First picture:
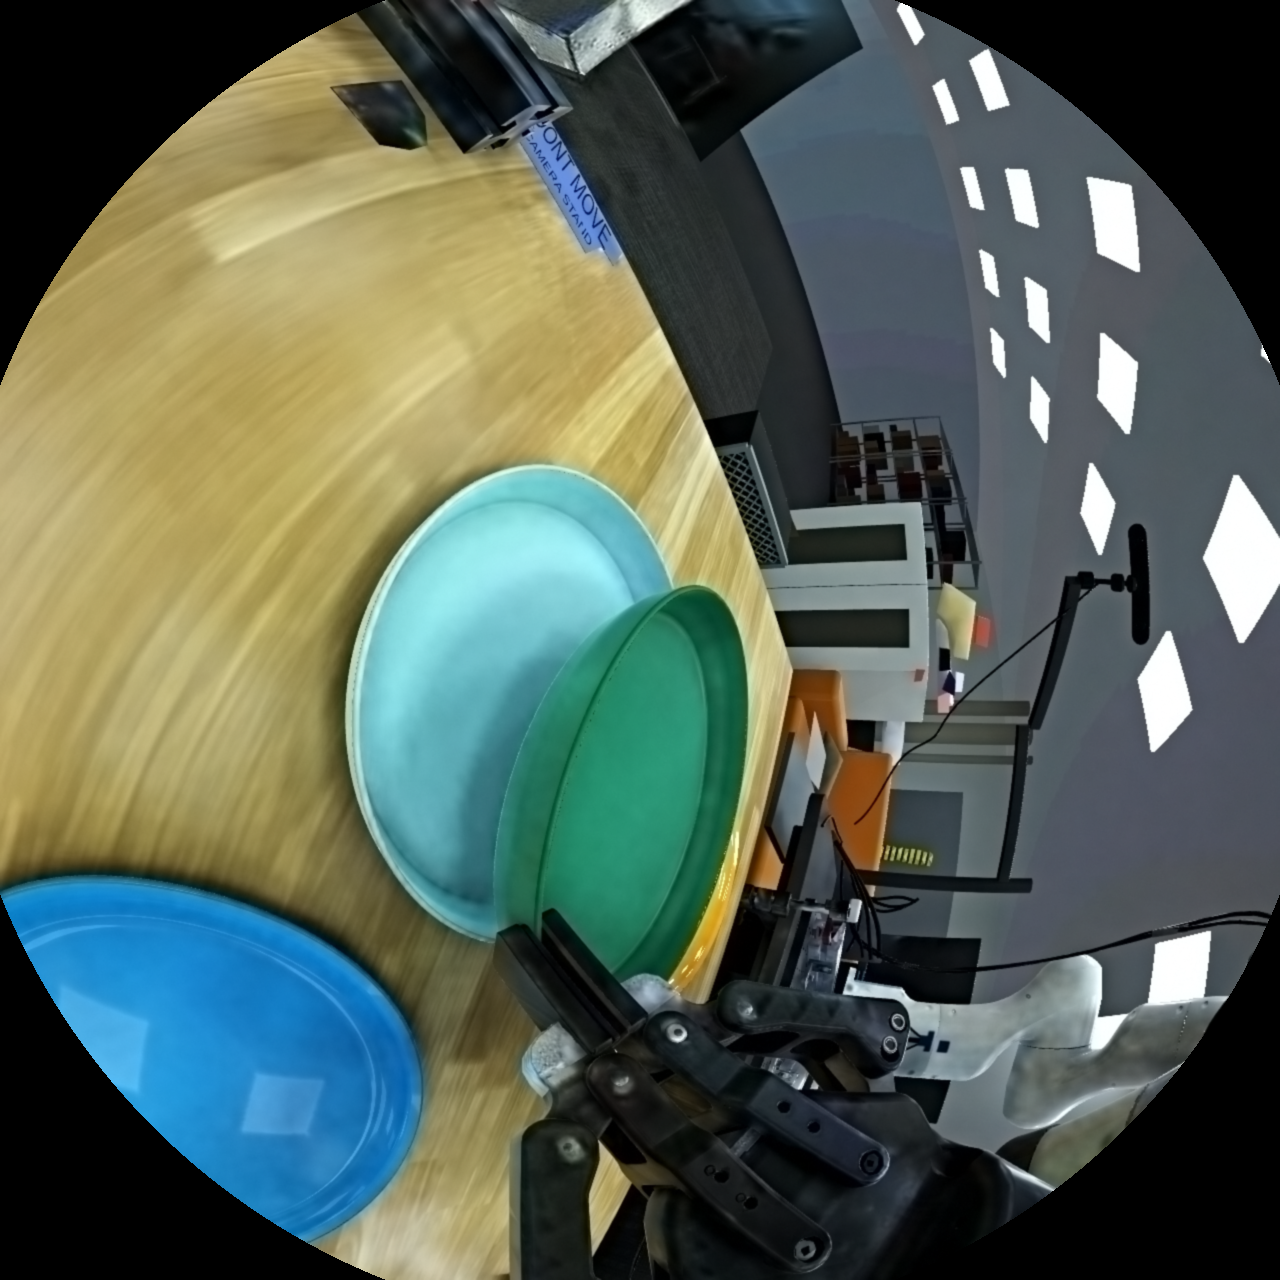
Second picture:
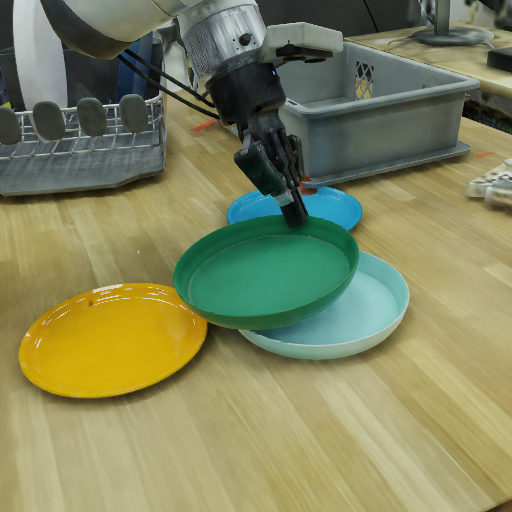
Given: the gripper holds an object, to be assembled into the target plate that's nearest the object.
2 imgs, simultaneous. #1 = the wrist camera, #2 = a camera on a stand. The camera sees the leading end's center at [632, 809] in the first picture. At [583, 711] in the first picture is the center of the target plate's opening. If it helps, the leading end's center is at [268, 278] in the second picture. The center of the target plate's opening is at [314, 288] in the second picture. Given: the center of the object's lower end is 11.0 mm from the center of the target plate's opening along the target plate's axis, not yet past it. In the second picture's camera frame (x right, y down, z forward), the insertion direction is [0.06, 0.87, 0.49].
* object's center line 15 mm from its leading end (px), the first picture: [665, 818]
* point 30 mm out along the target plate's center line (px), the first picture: [652, 718]
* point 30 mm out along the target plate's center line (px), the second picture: [314, 262]
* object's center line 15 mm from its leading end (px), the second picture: [265, 265]
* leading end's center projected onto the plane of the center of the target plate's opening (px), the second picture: [268, 287]
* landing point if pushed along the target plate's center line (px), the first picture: [611, 805]
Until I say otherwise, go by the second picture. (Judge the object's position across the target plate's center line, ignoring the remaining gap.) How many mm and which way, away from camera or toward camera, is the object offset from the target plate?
4 mm away from the camera.
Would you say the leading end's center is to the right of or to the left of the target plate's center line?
left
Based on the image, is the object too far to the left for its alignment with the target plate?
Yes
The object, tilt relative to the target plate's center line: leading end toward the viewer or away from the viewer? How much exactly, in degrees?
2 deg away
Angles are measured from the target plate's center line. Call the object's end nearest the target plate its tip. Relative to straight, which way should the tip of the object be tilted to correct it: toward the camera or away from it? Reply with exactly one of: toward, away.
toward
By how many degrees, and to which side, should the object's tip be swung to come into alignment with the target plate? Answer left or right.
6 degrees, left
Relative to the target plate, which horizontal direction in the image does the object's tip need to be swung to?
Left
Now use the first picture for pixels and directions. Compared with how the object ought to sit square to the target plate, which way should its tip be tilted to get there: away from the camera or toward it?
Away from the camera
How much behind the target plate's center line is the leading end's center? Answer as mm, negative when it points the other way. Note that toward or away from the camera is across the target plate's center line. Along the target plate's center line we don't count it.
30
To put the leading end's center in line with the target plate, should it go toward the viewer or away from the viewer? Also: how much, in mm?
30 mm toward
